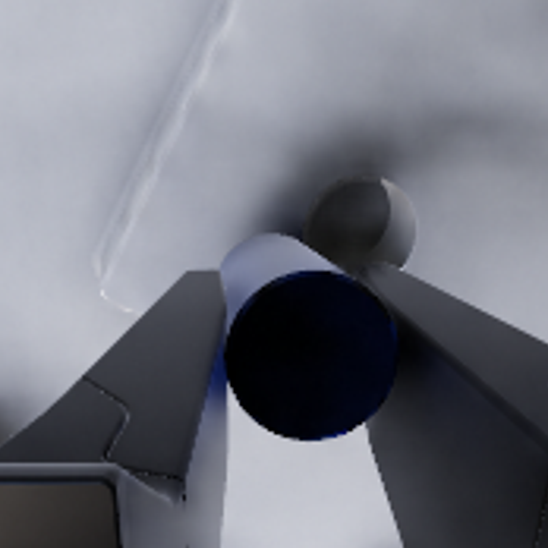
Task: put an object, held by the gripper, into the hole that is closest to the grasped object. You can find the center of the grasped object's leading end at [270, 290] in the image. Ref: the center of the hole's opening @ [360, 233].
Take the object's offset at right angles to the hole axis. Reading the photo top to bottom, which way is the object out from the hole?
Toward the bottom
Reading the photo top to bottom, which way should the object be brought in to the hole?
Toward the top
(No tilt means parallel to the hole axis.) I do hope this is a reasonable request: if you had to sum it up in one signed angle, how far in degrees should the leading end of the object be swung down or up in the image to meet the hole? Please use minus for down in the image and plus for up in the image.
+10°
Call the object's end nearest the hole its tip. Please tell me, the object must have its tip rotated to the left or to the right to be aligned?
To the left.
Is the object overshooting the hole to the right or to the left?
left
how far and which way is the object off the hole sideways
13 mm left
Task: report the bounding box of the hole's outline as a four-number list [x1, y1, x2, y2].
[303, 176, 415, 289]
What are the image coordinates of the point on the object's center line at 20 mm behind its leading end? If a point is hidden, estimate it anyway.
[283, 311]
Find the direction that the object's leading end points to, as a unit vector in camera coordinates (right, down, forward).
[-0.02, -0.03, 1.00]
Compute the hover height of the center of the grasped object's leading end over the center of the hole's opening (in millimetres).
2
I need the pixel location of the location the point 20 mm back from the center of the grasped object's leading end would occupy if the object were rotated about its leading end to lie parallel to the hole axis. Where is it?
[295, 339]
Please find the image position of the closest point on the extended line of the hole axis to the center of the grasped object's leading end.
[364, 237]
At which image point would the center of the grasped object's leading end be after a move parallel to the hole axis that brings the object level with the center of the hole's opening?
[267, 285]
